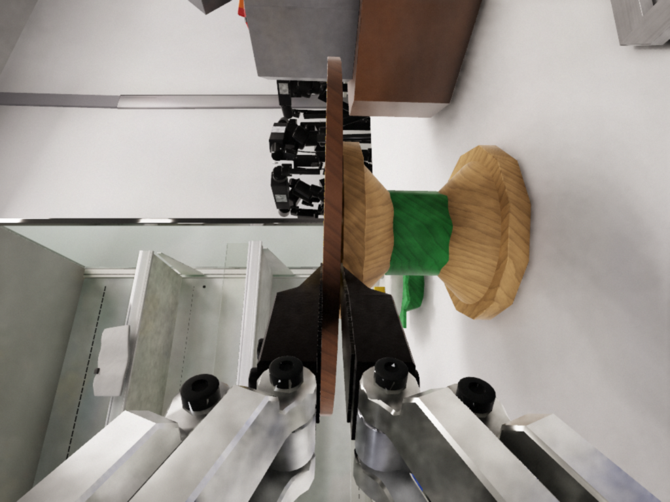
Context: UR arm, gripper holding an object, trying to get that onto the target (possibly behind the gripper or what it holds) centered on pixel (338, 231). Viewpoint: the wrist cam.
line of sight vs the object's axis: 88.4°
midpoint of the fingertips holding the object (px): (331, 266)
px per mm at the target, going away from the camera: 0.1
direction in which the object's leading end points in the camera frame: [1.00, 0.02, 0.03]
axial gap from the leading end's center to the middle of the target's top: 3.6 mm
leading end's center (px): (333, 239)
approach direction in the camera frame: [1.00, 0.01, 0.04]
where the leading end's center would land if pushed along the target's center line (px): (340, 239)
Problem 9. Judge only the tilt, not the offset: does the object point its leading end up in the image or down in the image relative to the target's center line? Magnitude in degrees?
0.5° down
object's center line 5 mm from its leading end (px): (323, 239)
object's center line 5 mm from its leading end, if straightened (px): (323, 239)
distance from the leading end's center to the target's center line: 28.1 mm
